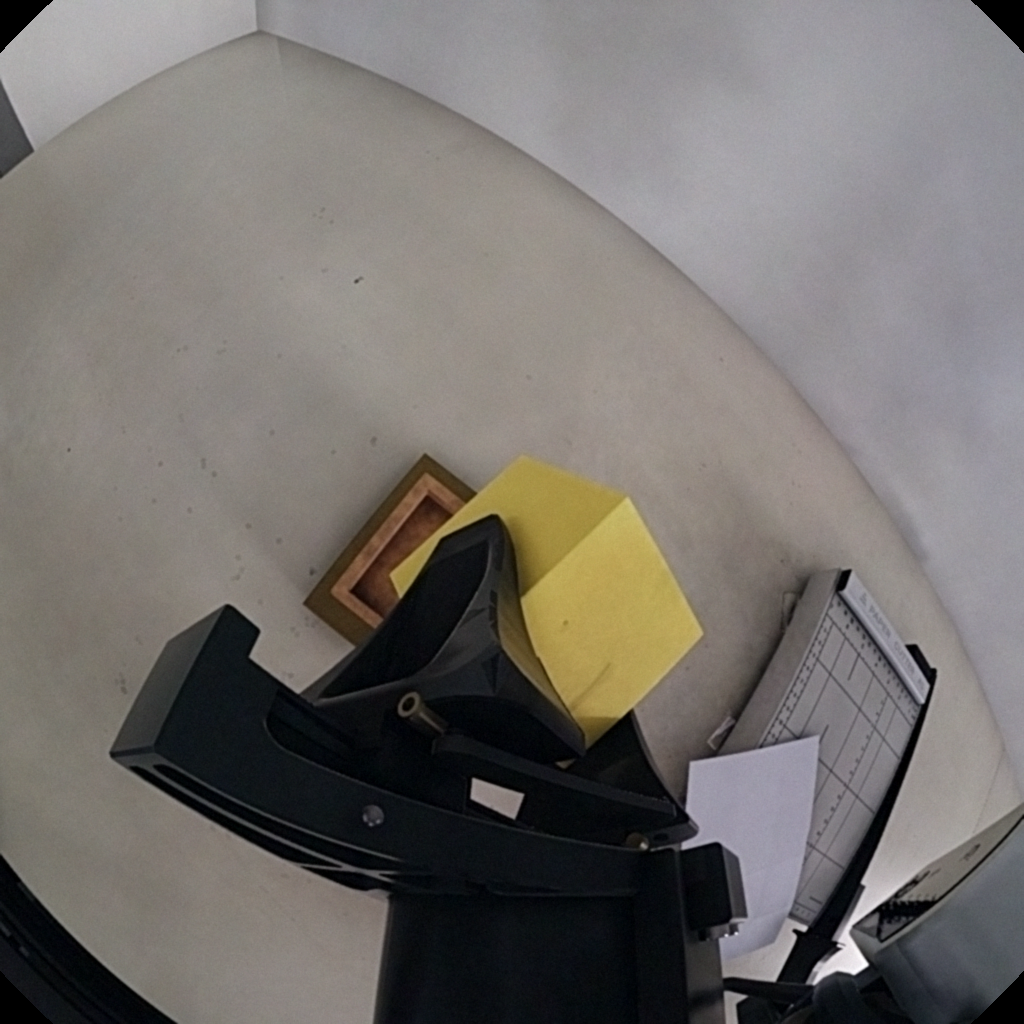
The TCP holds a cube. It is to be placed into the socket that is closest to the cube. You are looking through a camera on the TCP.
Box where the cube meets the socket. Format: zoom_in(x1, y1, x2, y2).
zoom_in(180, 320, 660, 800)
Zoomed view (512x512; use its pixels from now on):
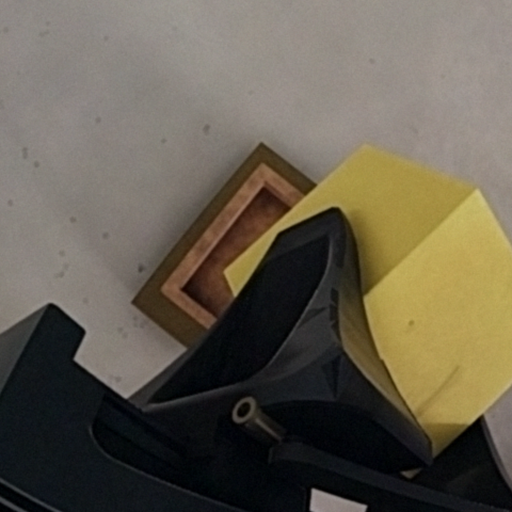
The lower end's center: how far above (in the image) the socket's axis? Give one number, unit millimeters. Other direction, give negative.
-1.2
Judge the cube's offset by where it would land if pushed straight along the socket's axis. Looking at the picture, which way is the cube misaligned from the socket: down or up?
Down
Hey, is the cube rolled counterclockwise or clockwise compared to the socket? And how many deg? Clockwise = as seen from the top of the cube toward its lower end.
clockwise, 8 deg
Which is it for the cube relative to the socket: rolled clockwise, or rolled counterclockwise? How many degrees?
clockwise, 8 deg
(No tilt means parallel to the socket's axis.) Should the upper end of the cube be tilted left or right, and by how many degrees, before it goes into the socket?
Left, 12 degrees
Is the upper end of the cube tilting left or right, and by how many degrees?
Right, 12 degrees
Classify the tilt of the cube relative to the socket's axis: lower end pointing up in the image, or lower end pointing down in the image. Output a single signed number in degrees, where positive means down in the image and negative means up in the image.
-28
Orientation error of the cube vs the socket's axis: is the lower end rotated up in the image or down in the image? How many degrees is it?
up, 28 deg
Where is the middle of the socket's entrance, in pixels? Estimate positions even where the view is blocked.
(277, 276)
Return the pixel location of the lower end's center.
(348, 268)
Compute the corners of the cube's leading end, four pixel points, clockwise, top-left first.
(222, 270), (365, 142), (451, 264), (333, 373)
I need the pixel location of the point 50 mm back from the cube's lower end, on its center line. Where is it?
(424, 341)
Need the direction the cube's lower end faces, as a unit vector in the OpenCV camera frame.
[-0.40, -0.27, 0.88]
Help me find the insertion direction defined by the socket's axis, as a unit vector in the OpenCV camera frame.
[-0.23, 0.22, 0.95]
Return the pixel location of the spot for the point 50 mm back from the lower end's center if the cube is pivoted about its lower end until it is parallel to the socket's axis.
(394, 246)
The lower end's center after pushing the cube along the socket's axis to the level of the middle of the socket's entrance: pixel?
(322, 280)
